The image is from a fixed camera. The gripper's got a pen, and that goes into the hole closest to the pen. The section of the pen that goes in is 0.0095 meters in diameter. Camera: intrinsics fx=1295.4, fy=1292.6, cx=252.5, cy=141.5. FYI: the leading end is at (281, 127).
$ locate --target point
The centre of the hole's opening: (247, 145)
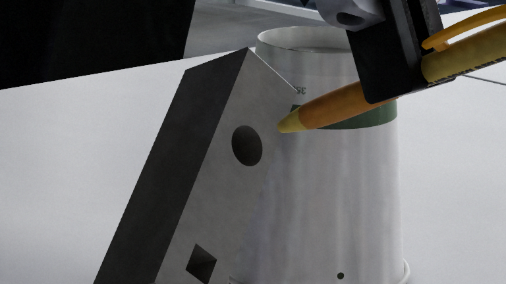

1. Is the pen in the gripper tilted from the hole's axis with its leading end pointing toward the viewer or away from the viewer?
away
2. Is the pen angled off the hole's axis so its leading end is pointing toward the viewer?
no
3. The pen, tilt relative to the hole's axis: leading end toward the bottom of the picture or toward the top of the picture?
down
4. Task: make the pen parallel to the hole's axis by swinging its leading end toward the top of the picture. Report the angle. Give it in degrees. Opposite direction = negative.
3
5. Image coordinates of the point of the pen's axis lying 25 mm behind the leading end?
(326, 109)
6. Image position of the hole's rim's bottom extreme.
(253, 165)
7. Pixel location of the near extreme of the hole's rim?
(232, 150)
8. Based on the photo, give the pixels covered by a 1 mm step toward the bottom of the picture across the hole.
2.8
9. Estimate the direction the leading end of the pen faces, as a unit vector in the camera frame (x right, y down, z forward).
[-0.59, 0.22, 0.78]
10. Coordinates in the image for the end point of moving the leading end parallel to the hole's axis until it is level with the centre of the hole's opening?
(244, 138)
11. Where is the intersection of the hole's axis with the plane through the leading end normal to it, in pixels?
(283, 135)
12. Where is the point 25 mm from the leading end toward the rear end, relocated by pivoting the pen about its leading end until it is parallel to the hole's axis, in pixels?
(333, 111)
